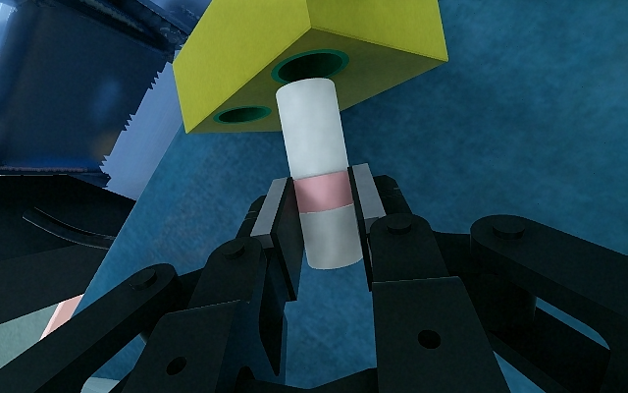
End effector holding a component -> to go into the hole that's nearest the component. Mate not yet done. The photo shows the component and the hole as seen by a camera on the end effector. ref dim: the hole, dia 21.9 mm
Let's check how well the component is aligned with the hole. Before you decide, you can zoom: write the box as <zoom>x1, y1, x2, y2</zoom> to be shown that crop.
<zoom>160, 40, 450, 330</zoom>
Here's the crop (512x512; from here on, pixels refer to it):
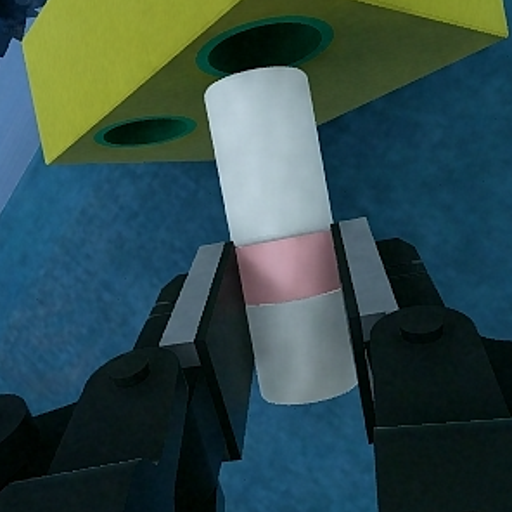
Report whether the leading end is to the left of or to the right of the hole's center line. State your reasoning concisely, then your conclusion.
Leading end at (255, 83), hole at (264, 50)
Gap along the axis ≈ 5.7 mm
Pushed straight in, it lands at (249, 54)
Its miss has a component of 15.9 px to the left
Scale that way ≈ 5.25 px/mm
Offset = 15.9 / 5.25 = 3.0 mm
Final answer: Left
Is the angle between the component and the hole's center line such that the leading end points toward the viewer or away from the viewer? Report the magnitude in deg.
Toward, 3°
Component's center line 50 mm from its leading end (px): (301, 339)
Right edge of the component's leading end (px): (306, 73)
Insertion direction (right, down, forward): [-0.19, -0.98, -0.01]
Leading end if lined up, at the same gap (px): (270, 80)
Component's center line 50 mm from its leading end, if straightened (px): (304, 341)
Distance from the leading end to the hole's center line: 3.0 mm
